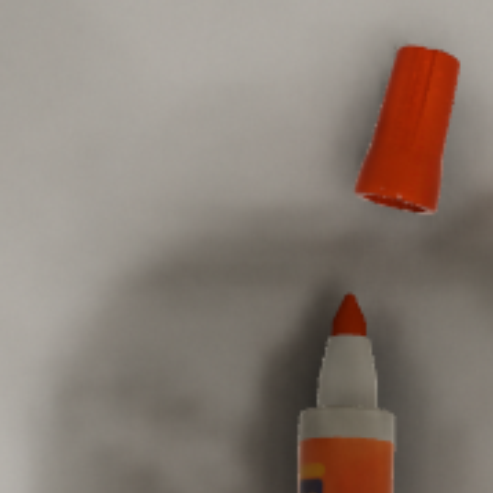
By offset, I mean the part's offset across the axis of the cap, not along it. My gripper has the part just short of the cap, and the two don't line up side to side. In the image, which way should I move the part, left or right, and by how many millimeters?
Right, 4.0 mm
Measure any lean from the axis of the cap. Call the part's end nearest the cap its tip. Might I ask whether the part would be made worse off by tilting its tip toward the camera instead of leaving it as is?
No
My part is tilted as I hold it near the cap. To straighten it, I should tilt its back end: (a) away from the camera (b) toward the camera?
a
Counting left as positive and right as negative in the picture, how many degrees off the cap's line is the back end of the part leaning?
-12°
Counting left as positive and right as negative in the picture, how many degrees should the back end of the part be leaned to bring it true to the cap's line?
12°
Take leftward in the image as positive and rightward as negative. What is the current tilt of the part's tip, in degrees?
12°
